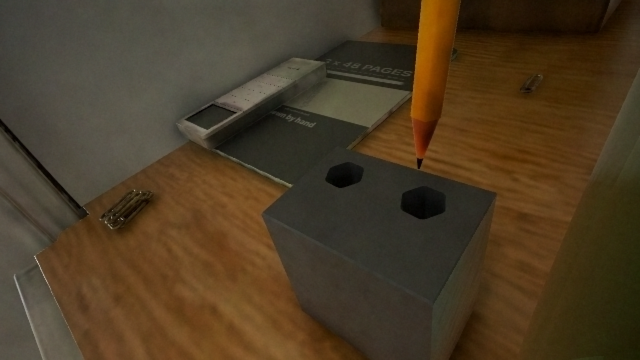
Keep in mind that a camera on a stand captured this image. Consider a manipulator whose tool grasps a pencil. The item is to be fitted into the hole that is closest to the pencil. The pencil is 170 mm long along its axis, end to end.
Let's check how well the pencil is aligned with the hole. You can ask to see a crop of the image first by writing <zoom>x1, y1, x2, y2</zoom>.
<zoom>310, 60, 500, 250</zoom>
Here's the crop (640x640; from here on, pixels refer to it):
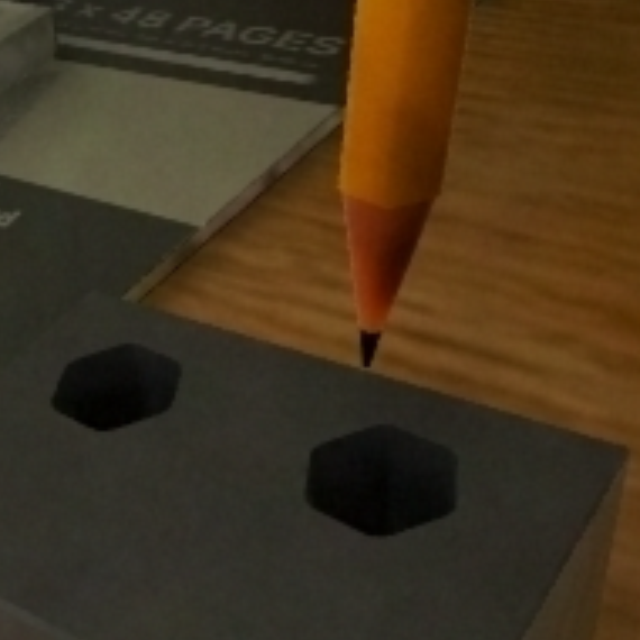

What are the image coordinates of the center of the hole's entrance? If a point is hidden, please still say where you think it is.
(381,478)

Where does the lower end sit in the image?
(366,366)

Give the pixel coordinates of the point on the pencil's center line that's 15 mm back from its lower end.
(386,203)

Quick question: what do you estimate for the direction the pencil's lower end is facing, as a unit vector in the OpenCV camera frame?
[0.10, 0.75, 0.66]

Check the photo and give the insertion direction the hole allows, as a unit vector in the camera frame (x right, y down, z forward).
[0.19, 0.76, 0.62]

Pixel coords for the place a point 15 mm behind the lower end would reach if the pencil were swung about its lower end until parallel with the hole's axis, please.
(365,201)

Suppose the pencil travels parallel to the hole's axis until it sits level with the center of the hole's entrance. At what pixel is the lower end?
(366,453)

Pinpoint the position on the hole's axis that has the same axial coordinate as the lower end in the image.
(381,390)

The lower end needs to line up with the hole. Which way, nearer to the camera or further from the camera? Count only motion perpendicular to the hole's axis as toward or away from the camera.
Nearer

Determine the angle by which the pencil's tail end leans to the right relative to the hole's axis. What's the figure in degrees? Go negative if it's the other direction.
5

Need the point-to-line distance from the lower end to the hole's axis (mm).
3.2
